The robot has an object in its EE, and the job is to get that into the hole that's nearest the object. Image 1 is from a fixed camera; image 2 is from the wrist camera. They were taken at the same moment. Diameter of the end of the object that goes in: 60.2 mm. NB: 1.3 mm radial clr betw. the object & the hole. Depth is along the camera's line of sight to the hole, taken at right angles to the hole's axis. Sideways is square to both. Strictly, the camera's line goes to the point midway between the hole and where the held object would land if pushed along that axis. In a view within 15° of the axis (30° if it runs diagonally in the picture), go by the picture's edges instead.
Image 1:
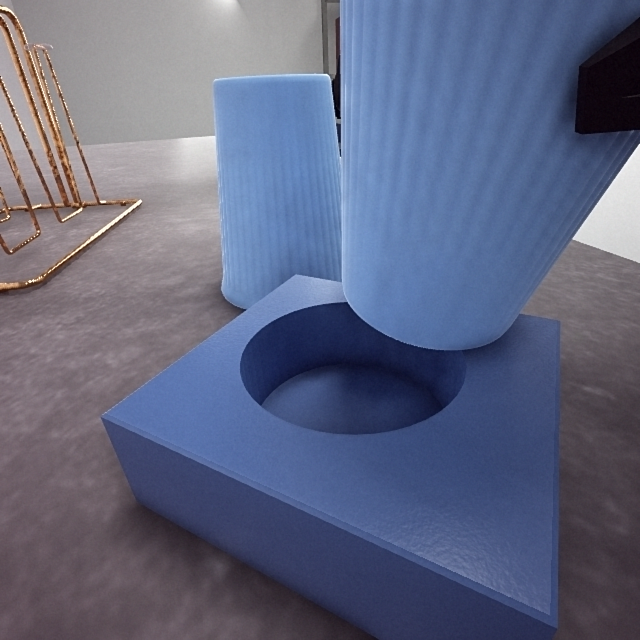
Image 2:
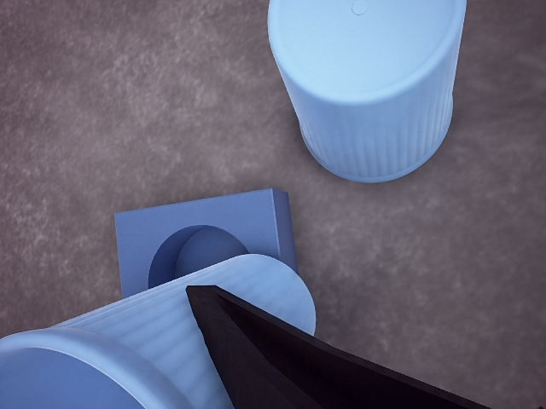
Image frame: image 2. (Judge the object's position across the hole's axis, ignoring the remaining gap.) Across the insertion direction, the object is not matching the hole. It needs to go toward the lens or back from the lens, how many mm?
Back from the lens, 26.2 mm.
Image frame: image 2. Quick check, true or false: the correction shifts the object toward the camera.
False
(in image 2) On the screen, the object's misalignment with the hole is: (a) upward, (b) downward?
(b) downward
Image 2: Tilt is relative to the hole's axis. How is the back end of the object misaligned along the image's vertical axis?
Tilted down
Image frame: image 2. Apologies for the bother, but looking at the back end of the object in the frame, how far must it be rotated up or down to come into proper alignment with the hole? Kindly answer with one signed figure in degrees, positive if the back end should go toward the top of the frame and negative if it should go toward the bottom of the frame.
+8°
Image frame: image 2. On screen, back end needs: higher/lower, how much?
Higher, 8°
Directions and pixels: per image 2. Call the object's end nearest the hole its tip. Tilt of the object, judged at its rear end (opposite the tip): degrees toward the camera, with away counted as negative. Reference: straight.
-10°
